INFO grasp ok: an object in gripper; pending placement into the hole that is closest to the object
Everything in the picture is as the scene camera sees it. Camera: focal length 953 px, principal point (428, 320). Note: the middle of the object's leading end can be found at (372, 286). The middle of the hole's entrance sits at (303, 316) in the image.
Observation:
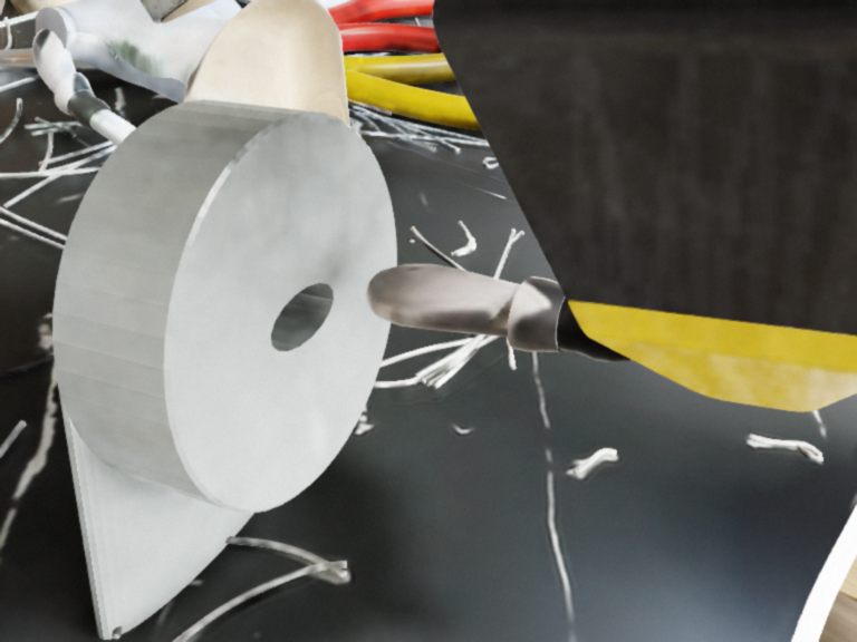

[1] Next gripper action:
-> Move the object 7.3 mm toward the bottom of the picture and 6.6 mm toward the viewer. Then push it straight in.
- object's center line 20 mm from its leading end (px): (480, 305)
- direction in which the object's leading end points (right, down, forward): [-0.90, -0.17, 0.41]
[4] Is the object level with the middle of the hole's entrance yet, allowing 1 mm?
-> no
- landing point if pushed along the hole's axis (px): (332, 278)
